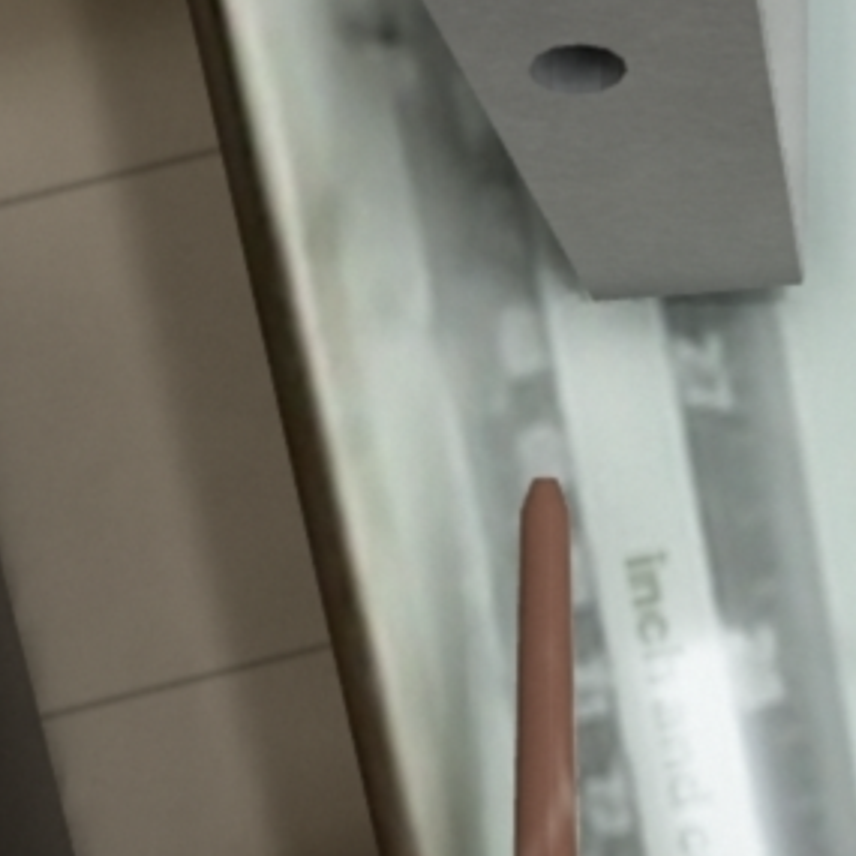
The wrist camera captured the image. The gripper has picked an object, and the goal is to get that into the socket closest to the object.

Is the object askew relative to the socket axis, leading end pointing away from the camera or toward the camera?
toward
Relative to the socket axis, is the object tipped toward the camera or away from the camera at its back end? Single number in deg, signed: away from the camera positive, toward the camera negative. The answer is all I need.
5
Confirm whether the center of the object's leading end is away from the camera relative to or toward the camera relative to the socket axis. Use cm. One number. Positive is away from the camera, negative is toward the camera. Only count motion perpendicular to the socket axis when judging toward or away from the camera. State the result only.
0.17
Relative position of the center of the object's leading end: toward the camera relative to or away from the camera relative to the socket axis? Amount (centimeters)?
away, 0.17 cm
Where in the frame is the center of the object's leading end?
(544, 478)
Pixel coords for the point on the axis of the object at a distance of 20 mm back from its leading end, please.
(545, 800)
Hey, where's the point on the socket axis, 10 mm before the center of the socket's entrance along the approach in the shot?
(578, 244)
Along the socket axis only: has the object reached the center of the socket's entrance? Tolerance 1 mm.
no
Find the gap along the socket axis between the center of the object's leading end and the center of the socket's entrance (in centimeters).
2.34 cm
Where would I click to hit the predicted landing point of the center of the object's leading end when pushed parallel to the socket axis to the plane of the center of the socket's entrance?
(543, 84)
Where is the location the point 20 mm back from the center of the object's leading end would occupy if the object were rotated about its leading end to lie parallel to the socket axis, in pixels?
(546, 801)
